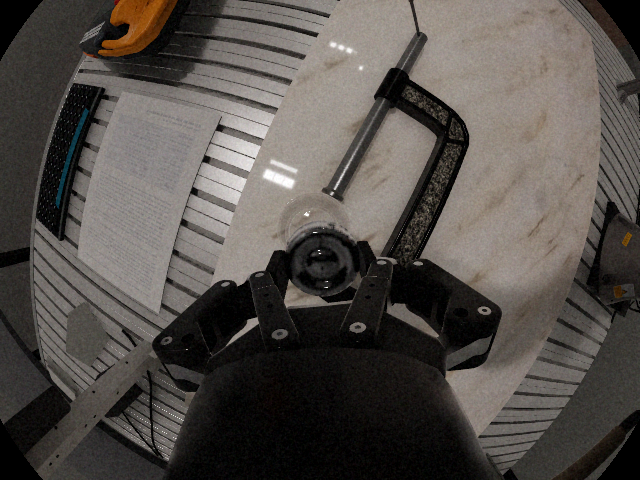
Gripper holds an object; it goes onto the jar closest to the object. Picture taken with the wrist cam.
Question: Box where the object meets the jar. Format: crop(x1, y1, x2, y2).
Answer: crop(240, 180, 390, 330)
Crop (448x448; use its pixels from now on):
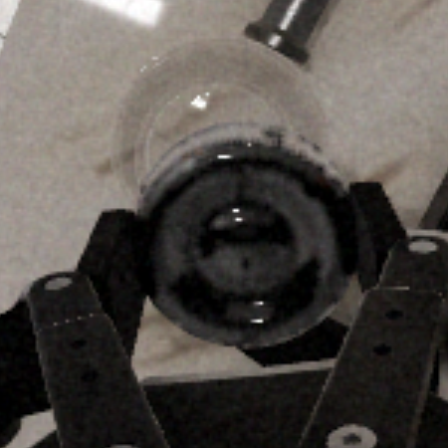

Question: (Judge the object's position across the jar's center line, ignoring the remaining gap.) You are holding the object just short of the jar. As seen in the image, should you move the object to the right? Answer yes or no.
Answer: No

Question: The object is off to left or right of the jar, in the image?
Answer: Right

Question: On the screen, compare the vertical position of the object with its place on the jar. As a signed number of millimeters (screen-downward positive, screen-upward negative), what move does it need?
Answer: -12 mm

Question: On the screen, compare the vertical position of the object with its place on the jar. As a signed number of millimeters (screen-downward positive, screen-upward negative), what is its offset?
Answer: +12 mm

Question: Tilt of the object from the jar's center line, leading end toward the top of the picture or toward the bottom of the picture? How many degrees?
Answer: Up, 11 deg

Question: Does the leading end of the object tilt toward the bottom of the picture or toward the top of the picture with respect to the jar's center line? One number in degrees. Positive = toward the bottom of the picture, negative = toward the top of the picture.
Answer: -11

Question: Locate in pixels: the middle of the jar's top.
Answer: (216, 159)

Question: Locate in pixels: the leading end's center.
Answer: (245, 227)

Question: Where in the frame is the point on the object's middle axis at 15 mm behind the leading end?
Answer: (245, 254)

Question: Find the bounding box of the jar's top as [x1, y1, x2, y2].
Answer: [134, 76, 299, 240]

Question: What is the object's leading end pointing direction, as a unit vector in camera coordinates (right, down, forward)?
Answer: [0.01, -0.32, 0.95]

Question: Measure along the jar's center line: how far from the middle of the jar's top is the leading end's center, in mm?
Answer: Hard to tell from nearly end-on: probably 29 to 52 mm. A side view would help.

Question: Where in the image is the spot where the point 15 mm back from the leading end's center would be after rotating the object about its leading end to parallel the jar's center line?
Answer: (246, 241)

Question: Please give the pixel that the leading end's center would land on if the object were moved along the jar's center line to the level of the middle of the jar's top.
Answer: (243, 200)

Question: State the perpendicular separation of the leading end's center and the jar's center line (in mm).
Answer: 14 mm
